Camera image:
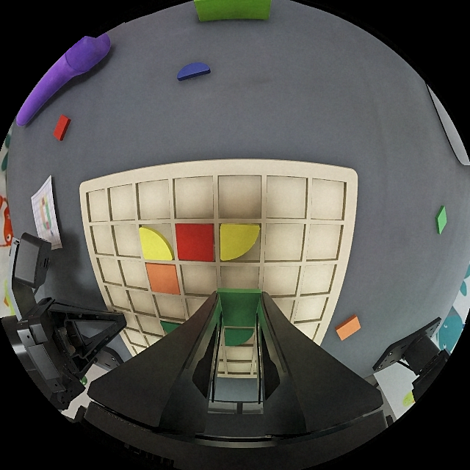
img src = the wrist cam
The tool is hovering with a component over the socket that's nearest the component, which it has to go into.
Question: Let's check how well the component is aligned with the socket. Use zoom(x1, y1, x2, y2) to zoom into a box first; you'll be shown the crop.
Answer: zoom(190, 210, 300, 320)
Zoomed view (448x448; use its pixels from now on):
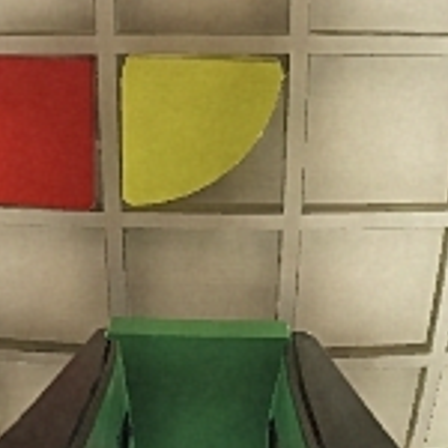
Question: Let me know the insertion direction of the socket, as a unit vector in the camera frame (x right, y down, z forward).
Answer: [0.05, -0.26, 0.96]
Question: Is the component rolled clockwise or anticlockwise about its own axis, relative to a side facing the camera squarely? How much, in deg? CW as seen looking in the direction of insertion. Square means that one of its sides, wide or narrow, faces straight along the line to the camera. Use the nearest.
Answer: 0 degrees
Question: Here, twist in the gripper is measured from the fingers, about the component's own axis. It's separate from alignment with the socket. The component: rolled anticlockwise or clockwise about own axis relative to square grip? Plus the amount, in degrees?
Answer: 1 degree clockwise
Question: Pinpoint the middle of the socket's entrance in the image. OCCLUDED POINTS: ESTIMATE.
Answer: [202, 297]
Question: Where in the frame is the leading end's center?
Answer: [197, 391]
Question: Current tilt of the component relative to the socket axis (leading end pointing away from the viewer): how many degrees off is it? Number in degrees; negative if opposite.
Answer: 4
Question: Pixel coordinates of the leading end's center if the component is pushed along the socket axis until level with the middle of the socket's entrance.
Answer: [201, 309]
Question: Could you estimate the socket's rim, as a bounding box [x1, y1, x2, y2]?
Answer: [122, 228, 282, 358]
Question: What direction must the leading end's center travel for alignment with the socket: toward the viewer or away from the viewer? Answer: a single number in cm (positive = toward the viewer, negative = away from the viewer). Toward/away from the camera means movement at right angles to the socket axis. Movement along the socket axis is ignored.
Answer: 0.24
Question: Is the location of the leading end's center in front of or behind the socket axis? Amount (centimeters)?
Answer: 0.24 cm behind
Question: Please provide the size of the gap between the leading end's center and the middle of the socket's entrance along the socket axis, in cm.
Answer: 2.30
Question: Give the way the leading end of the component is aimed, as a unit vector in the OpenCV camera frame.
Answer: [0.04, -0.20, 0.98]
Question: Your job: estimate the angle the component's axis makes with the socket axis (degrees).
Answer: 4
